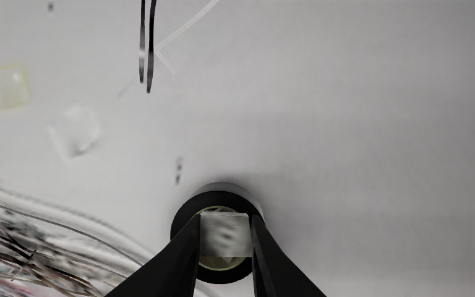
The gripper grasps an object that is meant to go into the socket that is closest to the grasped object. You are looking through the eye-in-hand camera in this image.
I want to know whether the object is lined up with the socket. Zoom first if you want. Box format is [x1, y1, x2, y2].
[120, 127, 290, 297]
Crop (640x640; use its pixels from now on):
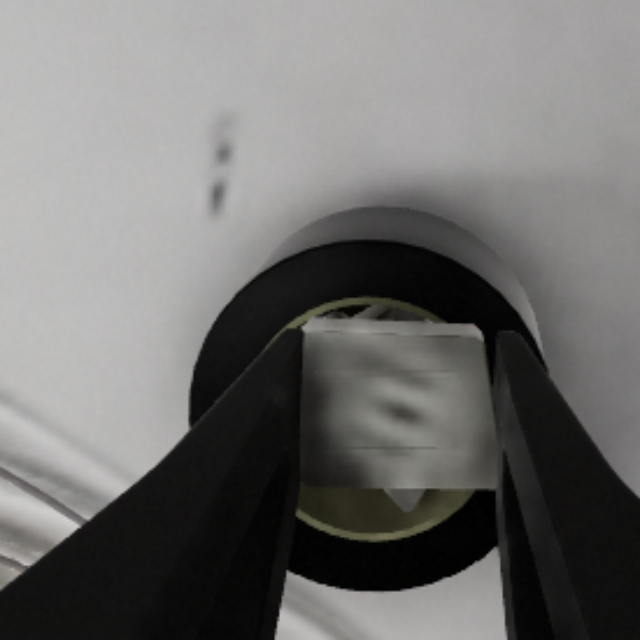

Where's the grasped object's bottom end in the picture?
(402,390)

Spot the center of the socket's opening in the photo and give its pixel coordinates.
(370,421)

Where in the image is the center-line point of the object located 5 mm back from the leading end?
(400,401)

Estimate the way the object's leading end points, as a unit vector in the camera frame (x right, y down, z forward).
[-0.01, 0.13, 0.99]

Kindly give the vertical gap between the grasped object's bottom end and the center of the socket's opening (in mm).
5

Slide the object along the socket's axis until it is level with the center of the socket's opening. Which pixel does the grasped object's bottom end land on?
(404,373)

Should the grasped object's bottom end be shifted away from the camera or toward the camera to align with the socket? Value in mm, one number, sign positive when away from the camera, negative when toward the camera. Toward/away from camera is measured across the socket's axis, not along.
9

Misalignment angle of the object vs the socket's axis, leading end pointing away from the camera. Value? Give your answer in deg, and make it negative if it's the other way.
12.2
